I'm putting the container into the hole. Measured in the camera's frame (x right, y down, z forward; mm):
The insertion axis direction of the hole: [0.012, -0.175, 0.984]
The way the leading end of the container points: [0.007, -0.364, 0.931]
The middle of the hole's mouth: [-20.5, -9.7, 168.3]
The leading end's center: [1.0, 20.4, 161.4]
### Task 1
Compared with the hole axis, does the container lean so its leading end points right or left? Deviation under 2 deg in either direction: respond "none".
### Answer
none
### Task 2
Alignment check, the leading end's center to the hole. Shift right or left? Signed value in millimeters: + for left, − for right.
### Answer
21.6
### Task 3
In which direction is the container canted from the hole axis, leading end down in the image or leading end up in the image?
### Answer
Up
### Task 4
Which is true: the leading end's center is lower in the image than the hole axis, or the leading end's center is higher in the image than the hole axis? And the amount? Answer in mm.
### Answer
Lower, 28.4 mm
